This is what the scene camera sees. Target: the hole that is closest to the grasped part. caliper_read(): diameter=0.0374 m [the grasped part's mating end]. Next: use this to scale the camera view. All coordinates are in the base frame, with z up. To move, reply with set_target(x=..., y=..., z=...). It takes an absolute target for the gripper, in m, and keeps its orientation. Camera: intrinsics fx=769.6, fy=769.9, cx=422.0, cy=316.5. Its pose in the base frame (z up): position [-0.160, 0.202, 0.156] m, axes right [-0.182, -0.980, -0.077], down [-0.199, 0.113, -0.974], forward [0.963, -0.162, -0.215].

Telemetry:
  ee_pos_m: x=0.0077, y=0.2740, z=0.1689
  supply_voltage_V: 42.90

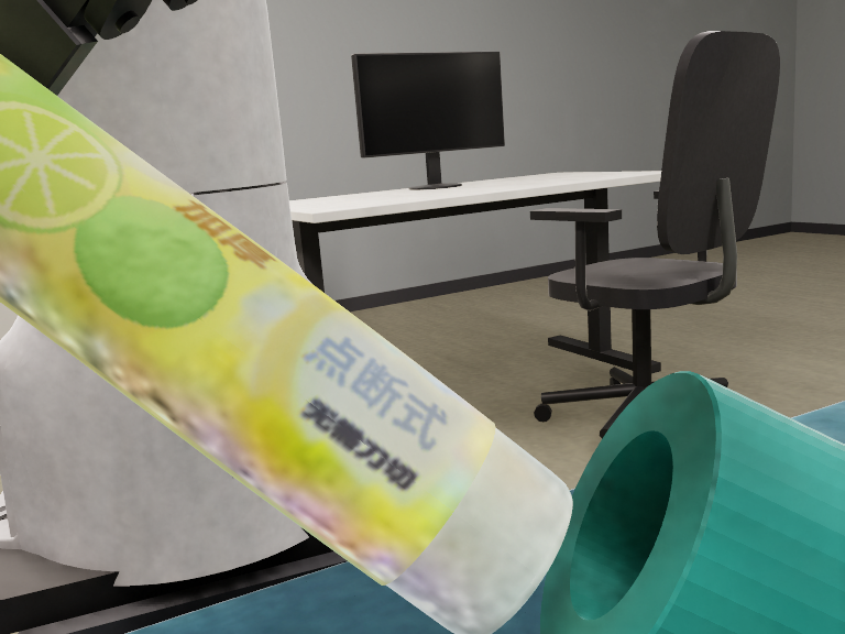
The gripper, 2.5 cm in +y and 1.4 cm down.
set_target(x=0.0077, y=0.2990, z=0.1549)
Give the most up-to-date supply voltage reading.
42.90 V
